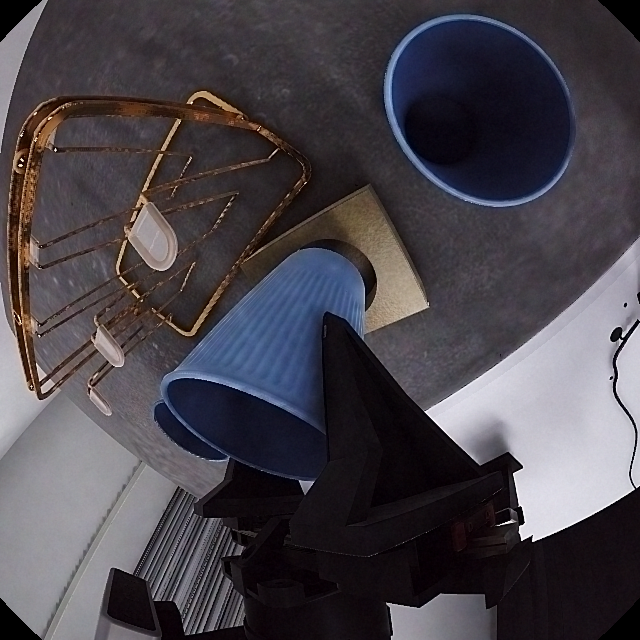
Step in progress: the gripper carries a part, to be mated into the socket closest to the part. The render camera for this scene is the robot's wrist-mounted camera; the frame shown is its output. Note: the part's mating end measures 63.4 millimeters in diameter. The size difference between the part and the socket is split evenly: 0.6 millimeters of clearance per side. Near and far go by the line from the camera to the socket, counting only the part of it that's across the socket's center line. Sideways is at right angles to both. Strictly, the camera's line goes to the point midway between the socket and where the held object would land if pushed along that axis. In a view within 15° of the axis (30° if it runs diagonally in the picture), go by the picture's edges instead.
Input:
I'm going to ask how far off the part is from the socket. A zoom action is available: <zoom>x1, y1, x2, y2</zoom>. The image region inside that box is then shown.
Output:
<zoom>160, 180, 470, 490</zoom>
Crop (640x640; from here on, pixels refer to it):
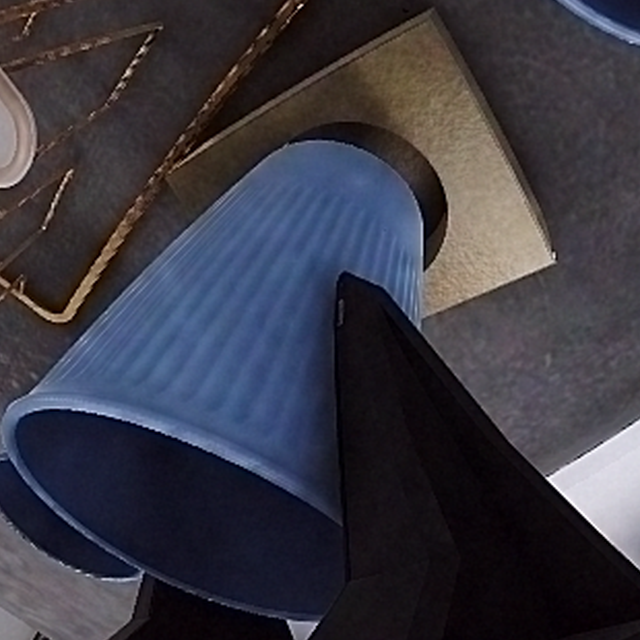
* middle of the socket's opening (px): (351, 214)
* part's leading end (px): (332, 220)
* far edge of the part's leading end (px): (307, 280)
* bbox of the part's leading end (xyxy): [247, 138, 423, 289]
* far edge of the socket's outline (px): (319, 288)
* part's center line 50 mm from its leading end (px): (279, 335)
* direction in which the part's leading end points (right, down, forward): [0.27, -0.65, 0.71]
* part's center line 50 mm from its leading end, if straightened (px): (292, 307)
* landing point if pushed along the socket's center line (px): (342, 198)
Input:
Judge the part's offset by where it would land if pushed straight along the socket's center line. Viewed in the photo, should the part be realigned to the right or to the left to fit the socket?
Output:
Right
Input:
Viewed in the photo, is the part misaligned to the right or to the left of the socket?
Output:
Left
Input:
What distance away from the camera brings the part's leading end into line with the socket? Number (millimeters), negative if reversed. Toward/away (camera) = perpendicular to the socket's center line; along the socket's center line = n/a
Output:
+4.3
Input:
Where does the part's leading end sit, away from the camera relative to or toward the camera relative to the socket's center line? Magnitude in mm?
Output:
toward, 4.3 mm
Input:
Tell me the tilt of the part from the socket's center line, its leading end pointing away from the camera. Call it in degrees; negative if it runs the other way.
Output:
-11.8
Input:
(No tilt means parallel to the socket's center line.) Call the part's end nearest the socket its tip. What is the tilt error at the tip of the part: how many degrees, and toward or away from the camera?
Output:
11.8° toward the camera
